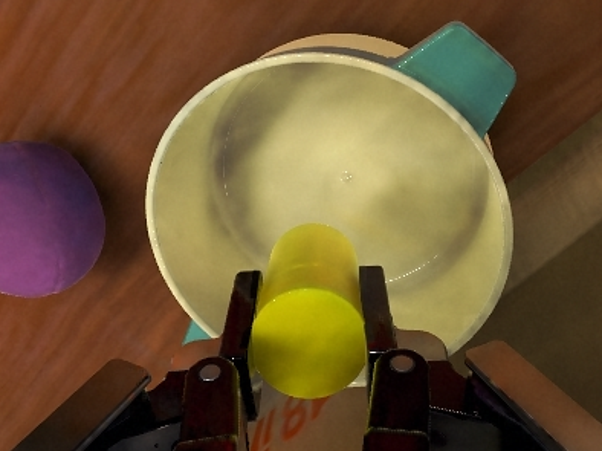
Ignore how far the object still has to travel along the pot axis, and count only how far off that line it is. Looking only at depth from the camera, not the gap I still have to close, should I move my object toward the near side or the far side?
Toward the near side.
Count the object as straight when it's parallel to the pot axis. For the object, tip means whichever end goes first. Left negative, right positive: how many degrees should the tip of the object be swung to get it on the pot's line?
6°
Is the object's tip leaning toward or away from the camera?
It's leaning away from the camera.
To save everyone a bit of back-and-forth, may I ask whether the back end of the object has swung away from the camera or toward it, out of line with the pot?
Toward
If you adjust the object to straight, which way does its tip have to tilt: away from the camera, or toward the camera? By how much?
Toward the camera, 14 degrees
